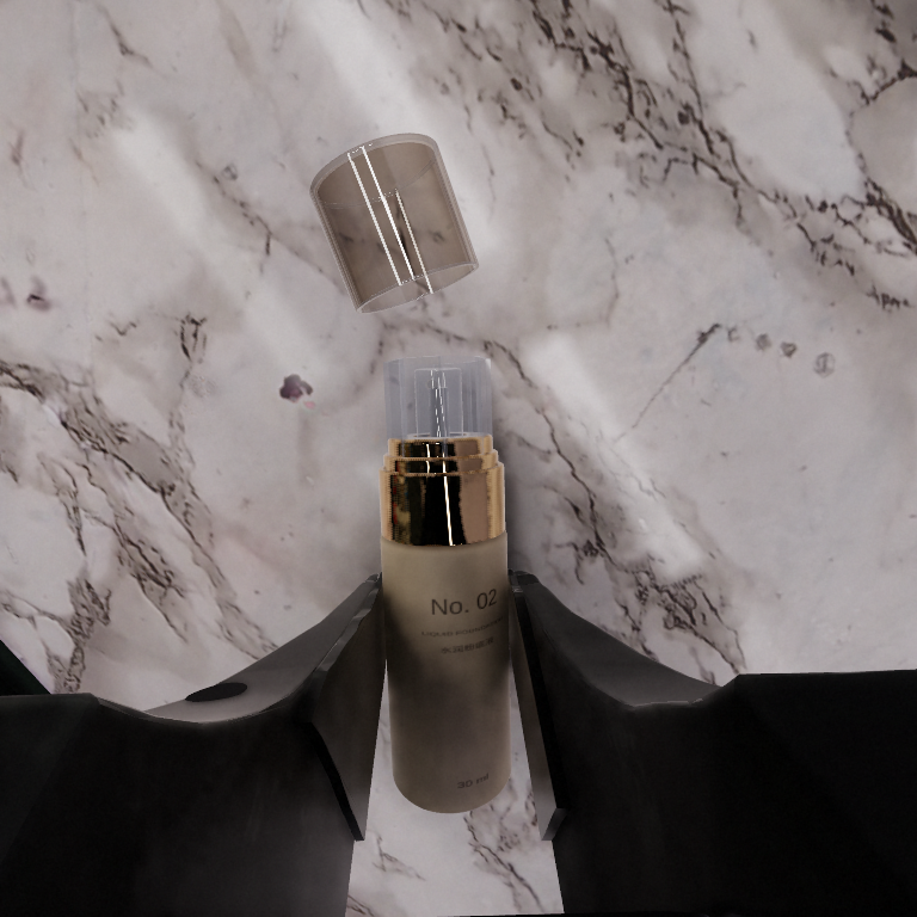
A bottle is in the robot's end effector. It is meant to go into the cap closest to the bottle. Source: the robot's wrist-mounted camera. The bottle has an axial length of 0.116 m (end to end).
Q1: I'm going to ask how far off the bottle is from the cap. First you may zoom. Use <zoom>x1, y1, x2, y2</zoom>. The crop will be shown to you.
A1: <zoom>170, 180, 710, 720</zoom>
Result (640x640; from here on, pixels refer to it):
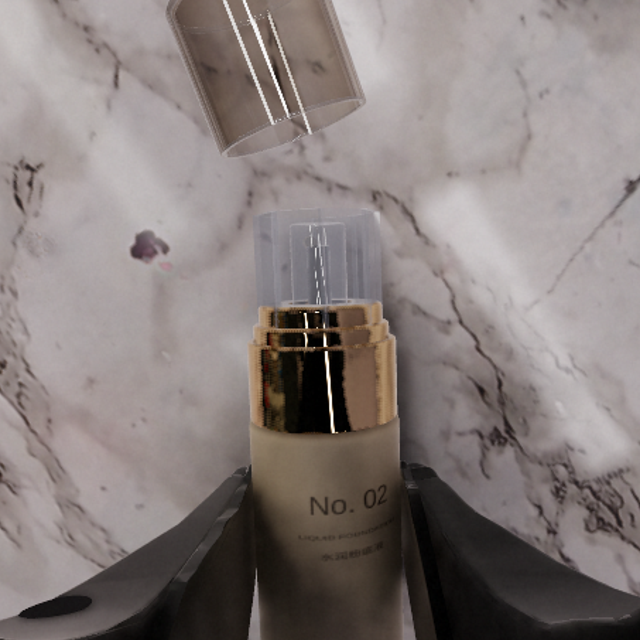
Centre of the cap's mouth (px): [293, 130]
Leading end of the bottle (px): [316, 213]
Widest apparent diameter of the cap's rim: 145 px
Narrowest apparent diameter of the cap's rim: 21 px
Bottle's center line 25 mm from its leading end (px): [320, 326]
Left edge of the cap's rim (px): [226, 156]
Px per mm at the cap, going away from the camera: 0.7
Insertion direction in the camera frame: [-0.35, -0.92, -0.19]
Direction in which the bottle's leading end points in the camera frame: [-0.03, -0.99, -0.11]
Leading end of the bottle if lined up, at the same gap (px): [323, 210]
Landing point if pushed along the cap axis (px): [286, 133]
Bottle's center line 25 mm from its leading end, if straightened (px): [355, 317]
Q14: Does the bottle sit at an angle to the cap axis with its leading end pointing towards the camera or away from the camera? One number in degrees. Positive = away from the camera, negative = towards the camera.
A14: 5
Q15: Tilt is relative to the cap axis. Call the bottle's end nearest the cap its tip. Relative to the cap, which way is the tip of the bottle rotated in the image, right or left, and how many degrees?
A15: Right, 19 degrees
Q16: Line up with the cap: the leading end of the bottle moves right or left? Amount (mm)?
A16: 1.6 mm right
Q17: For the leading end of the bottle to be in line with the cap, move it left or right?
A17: Right
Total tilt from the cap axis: 19°
